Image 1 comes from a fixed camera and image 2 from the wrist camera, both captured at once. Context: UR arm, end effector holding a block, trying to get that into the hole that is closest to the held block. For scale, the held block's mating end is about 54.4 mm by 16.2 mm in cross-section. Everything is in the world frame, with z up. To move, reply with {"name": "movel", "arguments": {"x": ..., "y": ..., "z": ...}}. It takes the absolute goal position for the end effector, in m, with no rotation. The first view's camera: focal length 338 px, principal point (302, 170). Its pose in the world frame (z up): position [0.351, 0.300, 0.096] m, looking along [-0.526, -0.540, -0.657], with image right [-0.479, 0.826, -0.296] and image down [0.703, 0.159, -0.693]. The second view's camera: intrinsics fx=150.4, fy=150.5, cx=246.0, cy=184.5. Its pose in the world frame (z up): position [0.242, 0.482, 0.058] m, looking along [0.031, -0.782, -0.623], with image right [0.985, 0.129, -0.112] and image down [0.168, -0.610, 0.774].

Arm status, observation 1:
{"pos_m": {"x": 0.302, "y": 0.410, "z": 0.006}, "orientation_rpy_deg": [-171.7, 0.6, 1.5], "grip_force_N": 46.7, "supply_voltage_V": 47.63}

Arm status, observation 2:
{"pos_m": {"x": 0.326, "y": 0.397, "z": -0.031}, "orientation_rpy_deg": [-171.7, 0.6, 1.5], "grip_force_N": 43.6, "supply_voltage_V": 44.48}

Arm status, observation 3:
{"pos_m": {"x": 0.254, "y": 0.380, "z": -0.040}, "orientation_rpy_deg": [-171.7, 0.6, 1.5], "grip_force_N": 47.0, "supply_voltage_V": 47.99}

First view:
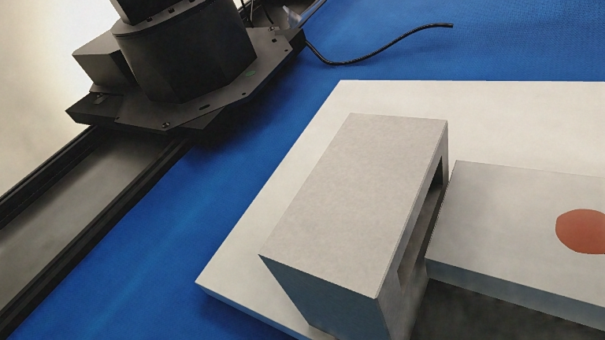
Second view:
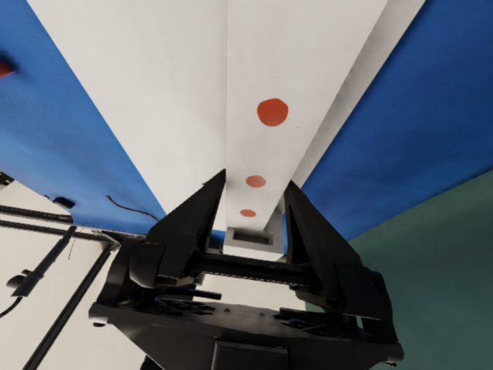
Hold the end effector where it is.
{"name": "movel", "arguments": {"x": 0.254, "y": 0.380, "z": -0.040}}
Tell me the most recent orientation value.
[-171.7, 0.6, 1.5]
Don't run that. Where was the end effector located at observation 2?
{"x": 0.326, "y": 0.397, "z": -0.031}
